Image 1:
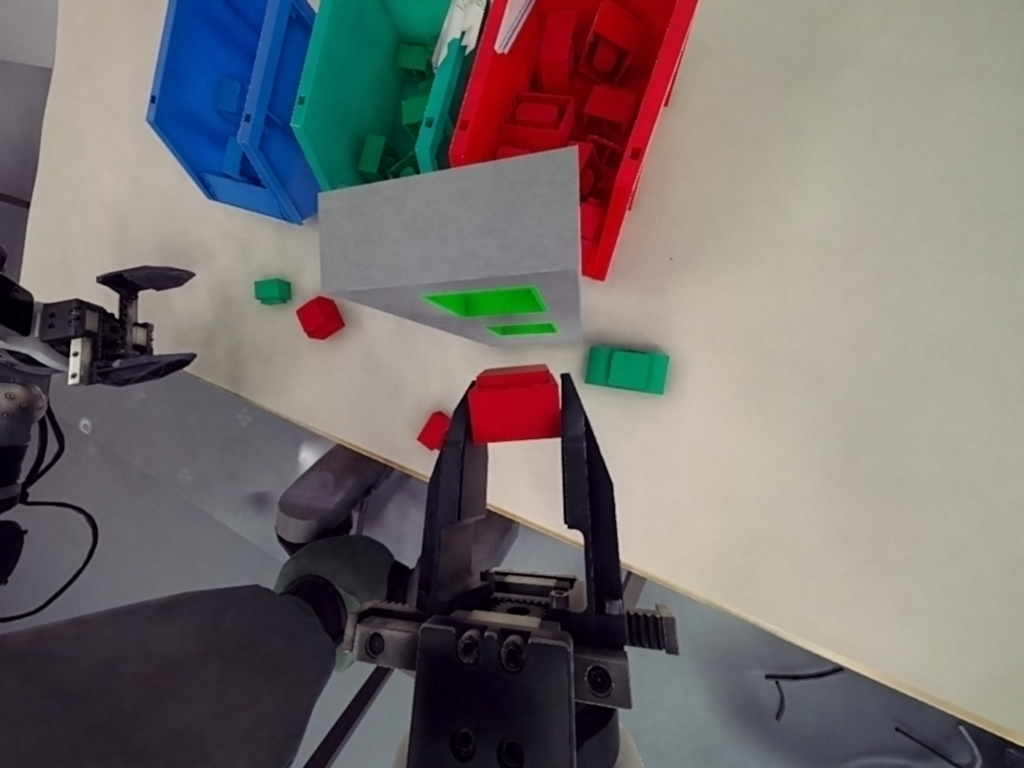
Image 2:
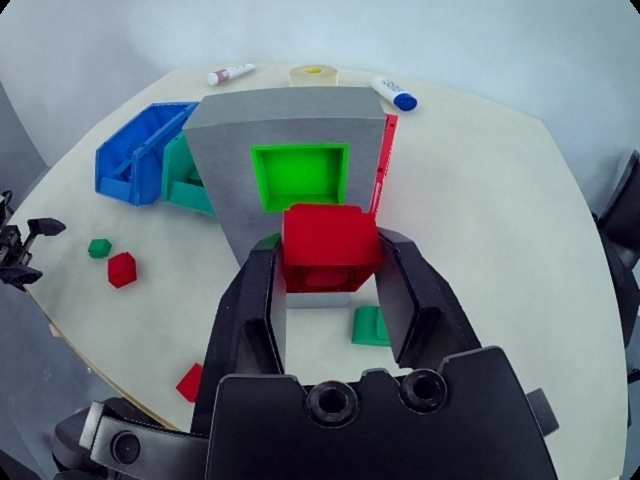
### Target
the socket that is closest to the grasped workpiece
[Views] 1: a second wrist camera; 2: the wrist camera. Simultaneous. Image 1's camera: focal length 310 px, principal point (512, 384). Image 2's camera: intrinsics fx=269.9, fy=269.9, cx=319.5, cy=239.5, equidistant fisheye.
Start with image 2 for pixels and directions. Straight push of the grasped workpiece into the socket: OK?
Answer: Not yet. Tilt the grasped workpiece's tail end 3° to the left and 9° nearer to the camera, pivoting on its leading end. Roll it 9° anticlockwise, as seen from its tail end. Shift the grasped workpiece 8.5 mm to the left. Then slide it straight in.
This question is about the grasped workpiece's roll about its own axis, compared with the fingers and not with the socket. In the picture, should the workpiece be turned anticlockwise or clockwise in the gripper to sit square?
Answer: anticlockwise
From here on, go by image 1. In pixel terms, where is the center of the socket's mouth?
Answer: (491, 305)
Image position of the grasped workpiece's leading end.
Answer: (513, 369)
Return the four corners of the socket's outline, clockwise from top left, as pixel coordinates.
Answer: (426, 297), (529, 288), (543, 311), (465, 316)
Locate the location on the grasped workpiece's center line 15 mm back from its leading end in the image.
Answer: (517, 407)
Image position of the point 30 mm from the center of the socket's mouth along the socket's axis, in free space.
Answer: (493, 382)
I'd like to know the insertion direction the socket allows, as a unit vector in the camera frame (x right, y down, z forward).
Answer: [-0.02, -1.00, -0.02]
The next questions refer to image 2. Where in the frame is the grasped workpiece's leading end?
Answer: (321, 223)
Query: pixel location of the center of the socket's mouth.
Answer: (301, 181)
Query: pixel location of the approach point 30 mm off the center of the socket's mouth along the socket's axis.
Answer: (299, 234)
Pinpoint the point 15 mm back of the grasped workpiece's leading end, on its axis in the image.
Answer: (324, 258)
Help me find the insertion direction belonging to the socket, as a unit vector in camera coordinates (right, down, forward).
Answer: [-0.02, -0.81, 0.59]
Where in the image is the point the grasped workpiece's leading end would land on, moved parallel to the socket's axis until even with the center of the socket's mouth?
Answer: (320, 179)
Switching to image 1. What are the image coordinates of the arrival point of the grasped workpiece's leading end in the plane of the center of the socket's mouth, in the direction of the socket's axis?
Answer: (512, 303)
